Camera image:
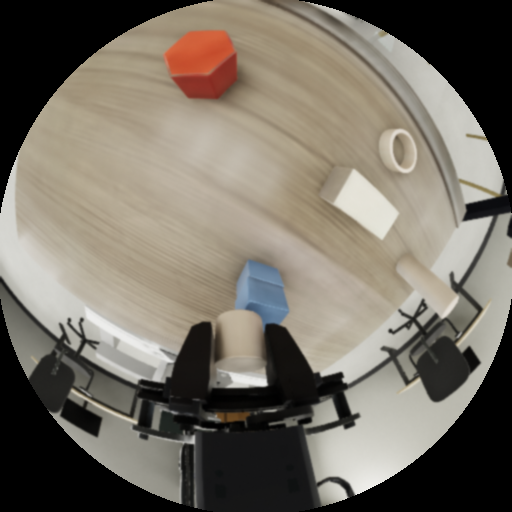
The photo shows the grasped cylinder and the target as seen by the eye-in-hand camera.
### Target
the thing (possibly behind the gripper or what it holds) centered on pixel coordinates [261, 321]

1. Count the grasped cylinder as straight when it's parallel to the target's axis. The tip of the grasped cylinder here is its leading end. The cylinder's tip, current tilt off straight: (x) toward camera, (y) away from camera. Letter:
x
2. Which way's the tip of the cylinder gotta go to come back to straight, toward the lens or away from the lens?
Away
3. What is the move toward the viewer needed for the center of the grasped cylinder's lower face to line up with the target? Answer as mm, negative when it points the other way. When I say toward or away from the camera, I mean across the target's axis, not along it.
-6
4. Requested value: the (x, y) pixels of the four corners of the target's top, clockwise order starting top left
(248, 301), (290, 311), (271, 336), (233, 328)
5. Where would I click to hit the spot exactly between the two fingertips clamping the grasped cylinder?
(239, 331)
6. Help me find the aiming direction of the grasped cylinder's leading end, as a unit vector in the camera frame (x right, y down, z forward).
[-0.09, -0.60, 0.79]
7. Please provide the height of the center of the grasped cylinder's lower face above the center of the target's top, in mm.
5 mm
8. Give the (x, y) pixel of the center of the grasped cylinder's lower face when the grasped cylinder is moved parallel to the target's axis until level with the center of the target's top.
(238, 316)
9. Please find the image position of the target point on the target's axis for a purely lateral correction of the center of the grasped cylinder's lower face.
(261, 326)
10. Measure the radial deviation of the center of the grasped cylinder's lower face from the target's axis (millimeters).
16 mm
